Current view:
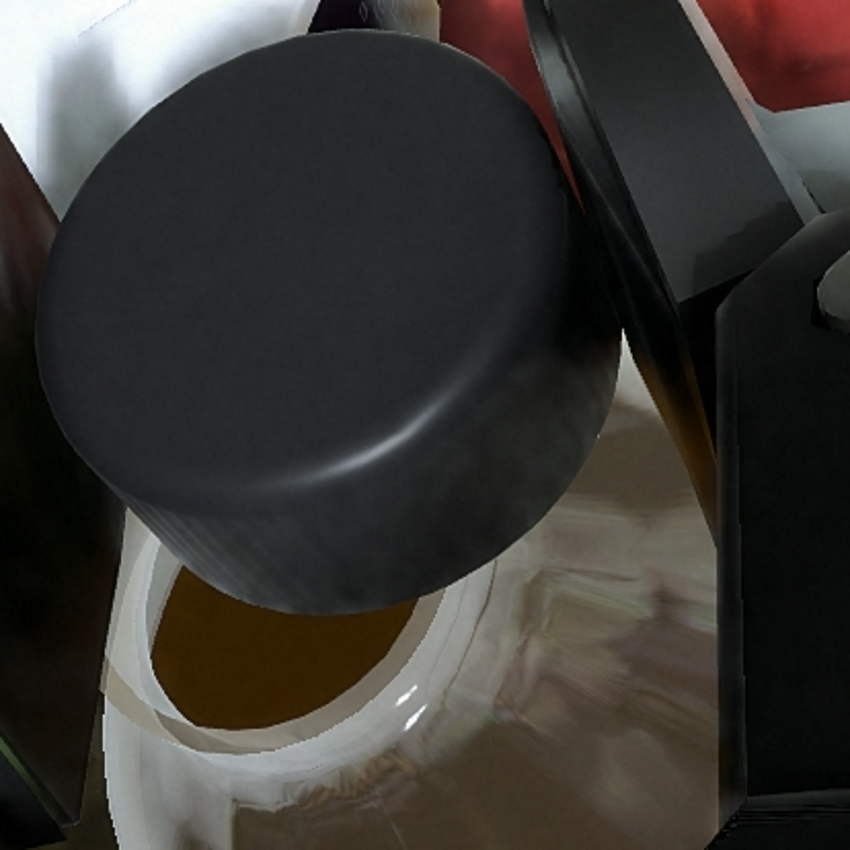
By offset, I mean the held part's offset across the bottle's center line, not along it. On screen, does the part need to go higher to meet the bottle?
No
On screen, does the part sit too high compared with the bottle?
Yes
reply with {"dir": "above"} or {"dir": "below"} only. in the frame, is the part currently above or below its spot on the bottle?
{"dir": "above"}
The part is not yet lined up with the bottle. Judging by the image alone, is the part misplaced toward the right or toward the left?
Toward the right
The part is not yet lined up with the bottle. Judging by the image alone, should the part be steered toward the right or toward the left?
Toward the left
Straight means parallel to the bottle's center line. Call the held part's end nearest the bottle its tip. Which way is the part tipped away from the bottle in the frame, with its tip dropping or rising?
dropping
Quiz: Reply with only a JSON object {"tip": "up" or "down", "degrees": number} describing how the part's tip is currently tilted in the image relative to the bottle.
{"tip": "down", "degrees": 8.7}
